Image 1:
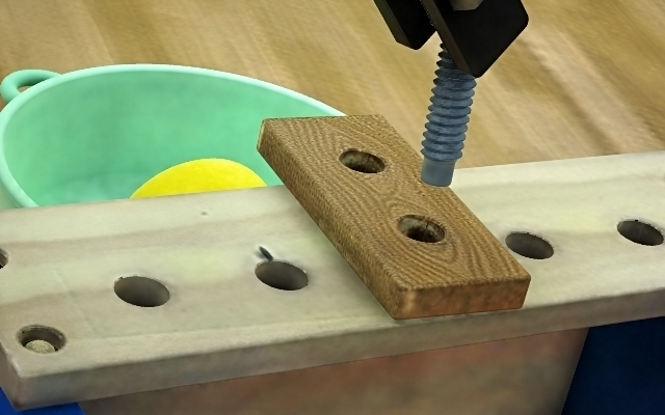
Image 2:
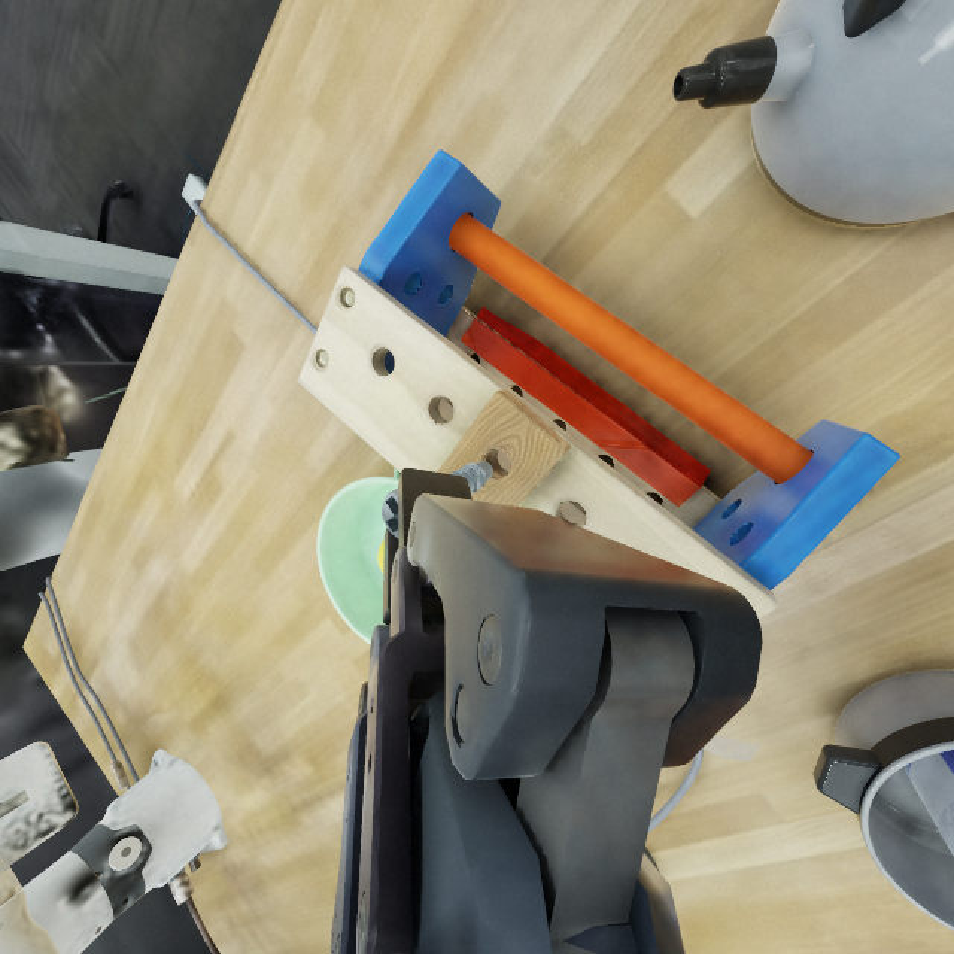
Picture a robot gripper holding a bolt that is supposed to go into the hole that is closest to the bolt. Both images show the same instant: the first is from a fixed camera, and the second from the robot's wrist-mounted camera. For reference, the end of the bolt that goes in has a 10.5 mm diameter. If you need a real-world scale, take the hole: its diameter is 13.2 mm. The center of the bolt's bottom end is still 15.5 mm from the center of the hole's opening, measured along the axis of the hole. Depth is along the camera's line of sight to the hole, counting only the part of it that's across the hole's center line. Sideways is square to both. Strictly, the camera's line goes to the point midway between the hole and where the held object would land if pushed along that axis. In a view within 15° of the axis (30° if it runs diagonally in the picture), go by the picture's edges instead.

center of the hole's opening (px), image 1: (421, 228)
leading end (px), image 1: (435, 182)
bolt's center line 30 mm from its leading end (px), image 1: (456, 73)
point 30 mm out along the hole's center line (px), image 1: (447, 130)
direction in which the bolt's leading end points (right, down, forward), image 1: [-0.17, 0.93, 0.33]
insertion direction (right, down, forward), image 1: [-0.21, 0.85, 0.48]
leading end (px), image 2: (485, 469)
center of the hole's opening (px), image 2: (496, 464)
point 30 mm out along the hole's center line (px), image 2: (467, 479)
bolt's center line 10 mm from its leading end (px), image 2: (472, 477)
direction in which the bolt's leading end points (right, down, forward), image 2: [0.53, -0.32, 0.78]
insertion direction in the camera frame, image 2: [0.41, -0.23, 0.88]
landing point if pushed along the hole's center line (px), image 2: (499, 462)
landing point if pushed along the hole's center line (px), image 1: (421, 231)
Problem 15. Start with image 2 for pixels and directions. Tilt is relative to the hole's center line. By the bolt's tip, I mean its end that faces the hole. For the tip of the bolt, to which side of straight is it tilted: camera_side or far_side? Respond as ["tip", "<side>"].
["tip", "camera_side"]
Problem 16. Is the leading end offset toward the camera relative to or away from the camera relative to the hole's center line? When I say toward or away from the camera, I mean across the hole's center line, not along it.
toward
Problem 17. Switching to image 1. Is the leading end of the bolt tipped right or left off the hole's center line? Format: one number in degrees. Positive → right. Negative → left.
4
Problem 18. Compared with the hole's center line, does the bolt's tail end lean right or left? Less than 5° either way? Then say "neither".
neither
